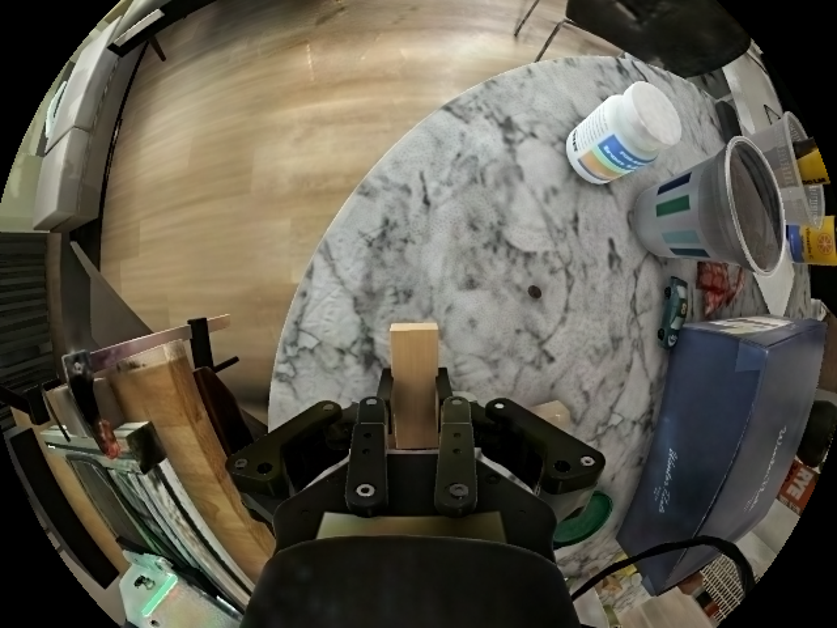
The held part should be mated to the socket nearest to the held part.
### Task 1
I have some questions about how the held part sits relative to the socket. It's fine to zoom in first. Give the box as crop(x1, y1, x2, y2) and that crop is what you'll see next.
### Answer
crop(310, 250, 540, 480)
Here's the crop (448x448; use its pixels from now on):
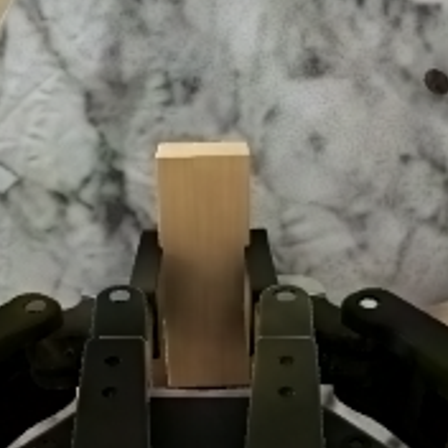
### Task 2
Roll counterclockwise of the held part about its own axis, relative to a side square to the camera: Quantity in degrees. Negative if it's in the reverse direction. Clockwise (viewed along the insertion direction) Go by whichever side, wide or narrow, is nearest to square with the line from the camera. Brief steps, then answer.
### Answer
Across its leading end, its midline runs from (169, 374) to (247, 372)
Square to the camera, that would run from (169, 374) to (247, 372)
So it's rolled about 0°
So: 0
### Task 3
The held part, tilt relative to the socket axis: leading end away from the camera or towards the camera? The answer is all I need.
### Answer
away
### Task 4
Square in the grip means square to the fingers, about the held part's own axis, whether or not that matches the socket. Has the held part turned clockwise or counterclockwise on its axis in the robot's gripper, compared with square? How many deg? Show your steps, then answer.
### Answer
Across its leading end, its midline runs from (169, 374) to (247, 372)
Square in the fingers, that would run from (169, 373) to (247, 372)
So it's rolled about 1° counterclockwise
So: counterclockwise, 1°
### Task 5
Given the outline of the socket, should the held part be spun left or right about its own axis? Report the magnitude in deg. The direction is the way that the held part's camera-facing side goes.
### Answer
left, 1°
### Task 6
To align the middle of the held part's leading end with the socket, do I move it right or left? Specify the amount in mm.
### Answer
left, 0.3 mm
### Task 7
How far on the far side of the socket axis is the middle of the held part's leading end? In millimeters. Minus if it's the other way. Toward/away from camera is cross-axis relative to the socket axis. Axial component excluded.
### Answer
+9.2
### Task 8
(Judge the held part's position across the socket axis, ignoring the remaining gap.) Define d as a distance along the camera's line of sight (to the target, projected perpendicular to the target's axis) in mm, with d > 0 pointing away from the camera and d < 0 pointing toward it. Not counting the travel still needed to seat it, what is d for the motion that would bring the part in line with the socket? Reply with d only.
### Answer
-9.2
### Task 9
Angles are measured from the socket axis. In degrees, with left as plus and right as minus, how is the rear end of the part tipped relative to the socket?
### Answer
+3°
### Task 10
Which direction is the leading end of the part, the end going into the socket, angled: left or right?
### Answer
right
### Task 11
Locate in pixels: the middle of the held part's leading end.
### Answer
(208, 373)
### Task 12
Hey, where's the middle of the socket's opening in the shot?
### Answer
(206, 403)
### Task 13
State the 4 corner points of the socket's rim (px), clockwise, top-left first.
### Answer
(166, 387), (247, 390), (249, 418), (162, 415)
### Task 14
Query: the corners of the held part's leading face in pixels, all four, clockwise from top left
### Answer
(170, 361), (246, 359), (249, 385), (168, 387)
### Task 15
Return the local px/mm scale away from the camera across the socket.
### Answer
1.8
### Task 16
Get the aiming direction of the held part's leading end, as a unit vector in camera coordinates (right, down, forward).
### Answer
[0.02, 0.98, 0.21]
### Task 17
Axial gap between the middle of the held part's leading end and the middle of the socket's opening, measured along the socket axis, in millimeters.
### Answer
5.5 mm
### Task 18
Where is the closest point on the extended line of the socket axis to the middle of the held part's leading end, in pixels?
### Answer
(207, 388)
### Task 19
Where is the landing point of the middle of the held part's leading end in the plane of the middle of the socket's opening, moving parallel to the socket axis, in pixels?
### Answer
(208, 387)
